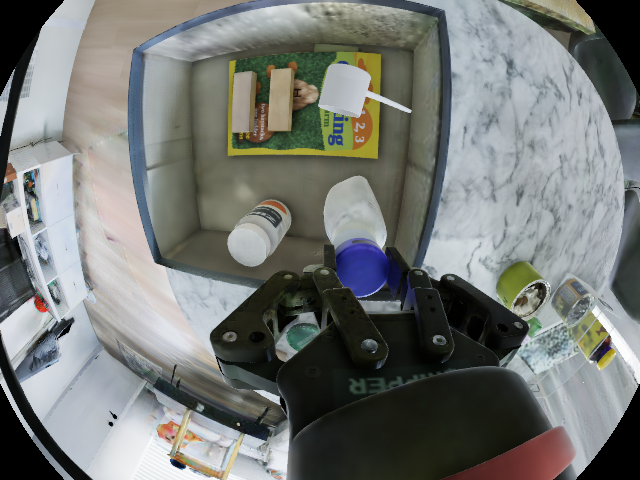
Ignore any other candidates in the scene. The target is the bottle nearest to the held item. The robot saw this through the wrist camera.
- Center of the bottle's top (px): [354, 249]
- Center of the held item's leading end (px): [357, 263]
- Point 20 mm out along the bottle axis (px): [354, 263]
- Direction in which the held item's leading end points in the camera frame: [0.01, -0.32, 0.95]
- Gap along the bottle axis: 16 mm
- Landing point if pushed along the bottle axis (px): [357, 252]
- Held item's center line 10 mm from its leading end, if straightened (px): [357, 270]
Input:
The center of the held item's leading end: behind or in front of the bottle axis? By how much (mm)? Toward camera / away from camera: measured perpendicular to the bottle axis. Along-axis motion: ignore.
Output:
2 mm behind
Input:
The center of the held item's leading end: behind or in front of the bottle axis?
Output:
Behind
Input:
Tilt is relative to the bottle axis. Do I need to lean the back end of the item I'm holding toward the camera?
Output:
No.
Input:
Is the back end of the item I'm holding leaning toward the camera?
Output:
Yes.
